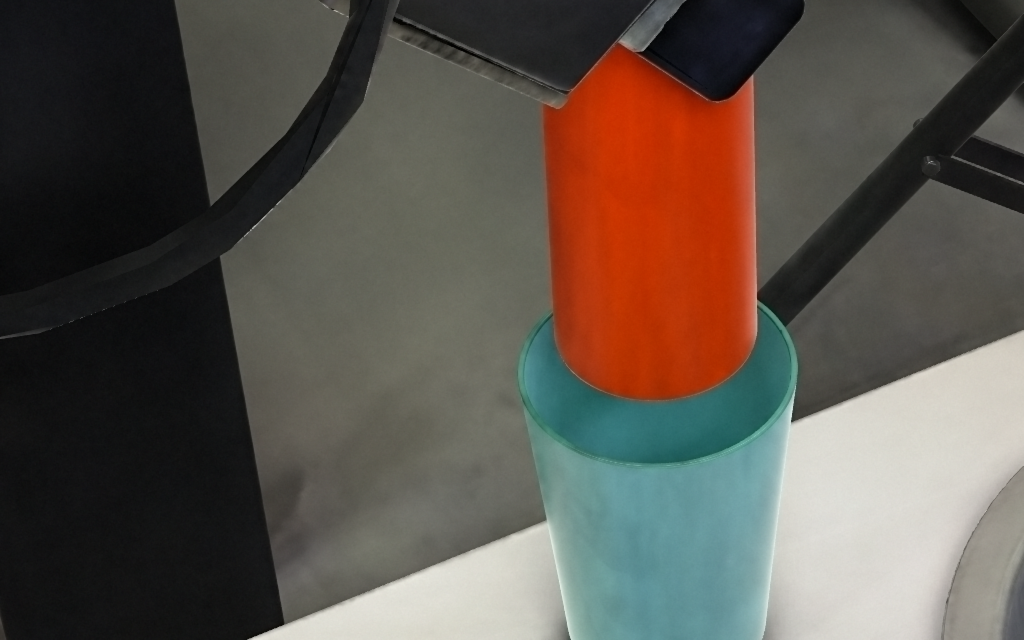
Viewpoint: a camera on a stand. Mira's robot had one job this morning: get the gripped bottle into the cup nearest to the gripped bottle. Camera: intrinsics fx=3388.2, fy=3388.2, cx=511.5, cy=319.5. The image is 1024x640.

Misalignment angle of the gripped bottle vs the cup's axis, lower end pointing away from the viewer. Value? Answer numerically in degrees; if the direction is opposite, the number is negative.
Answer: -1
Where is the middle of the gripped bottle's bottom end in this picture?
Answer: (655, 333)
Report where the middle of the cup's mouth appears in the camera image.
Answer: (657, 366)
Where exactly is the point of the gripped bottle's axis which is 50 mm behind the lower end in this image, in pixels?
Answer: (648, 109)
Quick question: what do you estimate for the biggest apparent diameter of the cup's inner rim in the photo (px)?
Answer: 267 px
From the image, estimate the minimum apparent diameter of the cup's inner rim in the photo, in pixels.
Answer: 185 px
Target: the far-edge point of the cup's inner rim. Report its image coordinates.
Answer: (653, 275)
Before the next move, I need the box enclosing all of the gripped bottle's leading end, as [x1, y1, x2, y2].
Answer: [554, 266, 756, 404]
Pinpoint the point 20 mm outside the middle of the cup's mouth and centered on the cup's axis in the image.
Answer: (654, 282)
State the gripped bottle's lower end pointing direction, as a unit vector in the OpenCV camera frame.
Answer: [0.05, 0.73, 0.68]
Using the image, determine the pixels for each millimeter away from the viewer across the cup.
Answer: 4.0
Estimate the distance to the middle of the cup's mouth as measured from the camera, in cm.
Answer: 59.0 cm
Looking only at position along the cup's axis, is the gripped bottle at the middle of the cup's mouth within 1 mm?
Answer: No
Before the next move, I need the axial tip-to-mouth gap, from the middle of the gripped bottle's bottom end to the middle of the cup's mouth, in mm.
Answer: 8 mm
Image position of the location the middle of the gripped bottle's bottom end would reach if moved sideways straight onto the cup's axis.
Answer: (656, 334)
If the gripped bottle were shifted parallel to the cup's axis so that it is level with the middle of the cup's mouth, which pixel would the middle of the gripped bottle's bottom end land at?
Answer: (656, 365)
